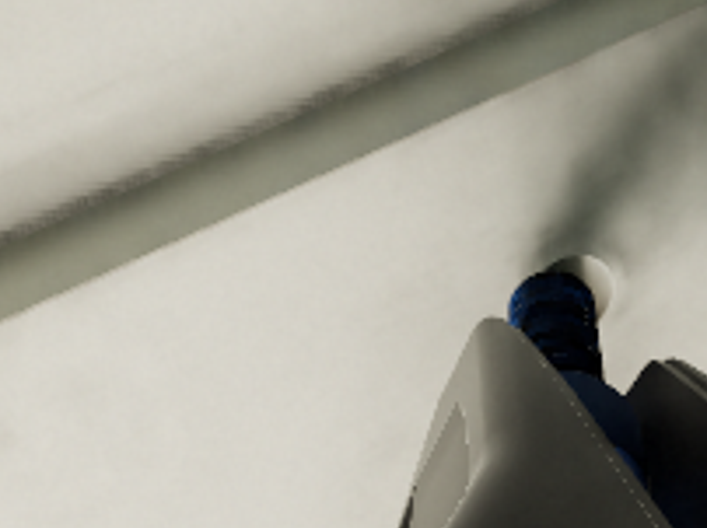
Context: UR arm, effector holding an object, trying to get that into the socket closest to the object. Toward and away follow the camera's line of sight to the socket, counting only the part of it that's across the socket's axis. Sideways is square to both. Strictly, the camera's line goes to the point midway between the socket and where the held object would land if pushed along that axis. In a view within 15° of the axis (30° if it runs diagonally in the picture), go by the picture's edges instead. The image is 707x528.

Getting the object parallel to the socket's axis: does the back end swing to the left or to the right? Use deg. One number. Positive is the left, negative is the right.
-18
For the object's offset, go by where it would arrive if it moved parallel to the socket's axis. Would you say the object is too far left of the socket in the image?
Yes
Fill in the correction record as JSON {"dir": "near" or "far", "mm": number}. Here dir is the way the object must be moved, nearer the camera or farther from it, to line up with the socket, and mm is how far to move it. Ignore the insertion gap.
{"dir": "far", "mm": 3.6}
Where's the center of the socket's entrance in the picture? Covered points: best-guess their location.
(571, 298)
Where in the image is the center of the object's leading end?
(551, 305)
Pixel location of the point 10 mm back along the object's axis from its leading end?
(555, 363)
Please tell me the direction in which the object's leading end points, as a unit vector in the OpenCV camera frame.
[-0.05, -0.48, 0.87]
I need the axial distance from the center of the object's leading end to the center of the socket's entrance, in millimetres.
3.7 mm
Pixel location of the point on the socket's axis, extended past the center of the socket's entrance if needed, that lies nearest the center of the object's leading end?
(587, 315)
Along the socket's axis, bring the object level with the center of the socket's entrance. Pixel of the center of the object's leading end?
(536, 288)
